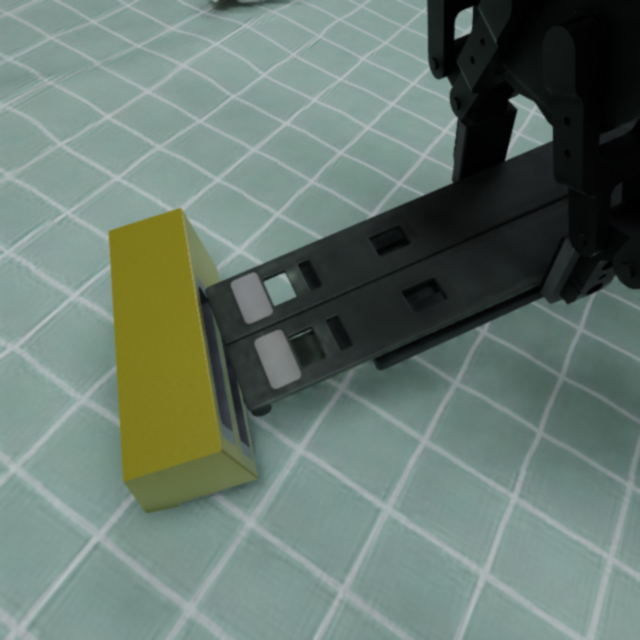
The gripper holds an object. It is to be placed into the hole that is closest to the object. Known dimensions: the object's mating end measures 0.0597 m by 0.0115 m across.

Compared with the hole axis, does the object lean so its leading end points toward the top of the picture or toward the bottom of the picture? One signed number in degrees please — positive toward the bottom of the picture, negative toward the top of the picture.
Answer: +6

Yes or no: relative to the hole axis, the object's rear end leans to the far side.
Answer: yes

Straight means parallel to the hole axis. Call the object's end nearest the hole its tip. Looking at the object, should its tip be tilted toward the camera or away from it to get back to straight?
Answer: away

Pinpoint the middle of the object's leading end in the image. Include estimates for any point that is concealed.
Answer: (228,350)

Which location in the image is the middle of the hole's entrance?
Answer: (214,355)

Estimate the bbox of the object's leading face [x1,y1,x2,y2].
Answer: [203, 288, 254, 419]

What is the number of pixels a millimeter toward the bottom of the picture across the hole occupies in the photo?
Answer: 2.5

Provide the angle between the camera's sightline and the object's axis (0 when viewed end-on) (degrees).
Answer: 84°

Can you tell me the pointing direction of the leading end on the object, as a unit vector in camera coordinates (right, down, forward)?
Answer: [-0.91, 0.40, -0.08]

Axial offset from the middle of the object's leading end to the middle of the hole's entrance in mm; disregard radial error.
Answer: 5.6 mm

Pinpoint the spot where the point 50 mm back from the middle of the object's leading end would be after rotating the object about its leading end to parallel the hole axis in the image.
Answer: (347,312)

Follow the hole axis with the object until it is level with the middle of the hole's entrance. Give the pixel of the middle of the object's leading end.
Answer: (214,354)
